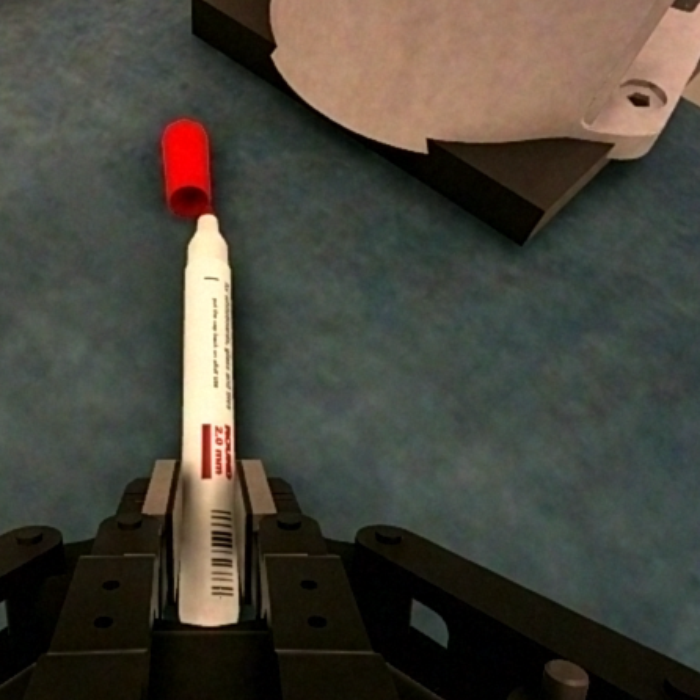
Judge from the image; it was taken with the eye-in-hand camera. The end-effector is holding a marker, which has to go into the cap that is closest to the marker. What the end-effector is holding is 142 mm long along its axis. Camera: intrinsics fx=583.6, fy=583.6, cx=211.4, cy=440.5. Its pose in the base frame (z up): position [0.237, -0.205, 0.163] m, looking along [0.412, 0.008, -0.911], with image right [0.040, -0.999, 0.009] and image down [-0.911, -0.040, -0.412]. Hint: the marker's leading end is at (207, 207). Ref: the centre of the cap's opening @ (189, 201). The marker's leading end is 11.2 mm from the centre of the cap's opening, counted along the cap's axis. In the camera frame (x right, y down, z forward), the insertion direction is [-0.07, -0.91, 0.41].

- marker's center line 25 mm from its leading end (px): (207, 268)
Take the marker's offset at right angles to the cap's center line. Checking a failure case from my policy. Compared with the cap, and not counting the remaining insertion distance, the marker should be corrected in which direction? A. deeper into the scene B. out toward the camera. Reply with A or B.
A
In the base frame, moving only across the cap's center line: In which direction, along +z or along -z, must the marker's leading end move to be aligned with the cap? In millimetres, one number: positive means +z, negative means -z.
-8
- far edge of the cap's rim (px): (190, 215)
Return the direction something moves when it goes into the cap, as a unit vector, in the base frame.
[0.99, 0.11, 0.00]
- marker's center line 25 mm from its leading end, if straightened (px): (212, 265)
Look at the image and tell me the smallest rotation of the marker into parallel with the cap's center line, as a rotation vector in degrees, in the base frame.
[0, 3, 4]
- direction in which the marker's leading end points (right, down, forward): [-0.01, -0.93, 0.36]
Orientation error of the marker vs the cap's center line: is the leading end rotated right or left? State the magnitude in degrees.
4° right
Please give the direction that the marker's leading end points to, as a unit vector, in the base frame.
[1.00, 0.05, 0.06]
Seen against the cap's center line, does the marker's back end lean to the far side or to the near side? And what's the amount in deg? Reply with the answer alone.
3° to the far side
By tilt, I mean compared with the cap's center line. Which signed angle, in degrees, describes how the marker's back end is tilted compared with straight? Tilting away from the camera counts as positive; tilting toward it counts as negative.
+3°
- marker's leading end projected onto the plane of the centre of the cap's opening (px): (205, 183)
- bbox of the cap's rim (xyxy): [170, 186, 207, 215]
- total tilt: 5°
